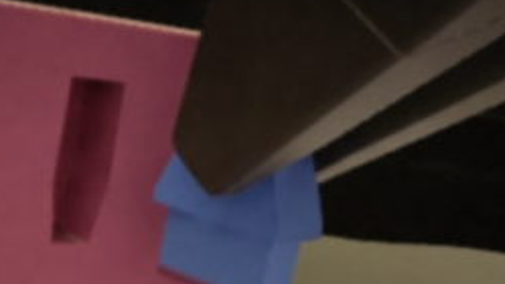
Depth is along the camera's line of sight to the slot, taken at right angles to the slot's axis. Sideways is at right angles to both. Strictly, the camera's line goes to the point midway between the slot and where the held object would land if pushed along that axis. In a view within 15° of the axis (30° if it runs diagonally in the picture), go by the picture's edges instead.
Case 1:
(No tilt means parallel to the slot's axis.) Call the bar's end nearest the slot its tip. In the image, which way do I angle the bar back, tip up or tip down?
Tip up
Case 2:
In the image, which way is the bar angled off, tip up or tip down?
Tip down
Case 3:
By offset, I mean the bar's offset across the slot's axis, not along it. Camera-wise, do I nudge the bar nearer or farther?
nearer
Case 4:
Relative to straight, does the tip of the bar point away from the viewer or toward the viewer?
toward
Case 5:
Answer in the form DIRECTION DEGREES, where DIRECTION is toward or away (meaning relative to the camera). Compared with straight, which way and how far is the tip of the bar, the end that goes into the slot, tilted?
toward 14
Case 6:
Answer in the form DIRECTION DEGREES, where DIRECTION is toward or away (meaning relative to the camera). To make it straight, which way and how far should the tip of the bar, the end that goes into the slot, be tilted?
away 14
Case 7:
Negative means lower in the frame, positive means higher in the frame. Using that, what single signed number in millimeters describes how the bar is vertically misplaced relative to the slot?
+3.8 mm
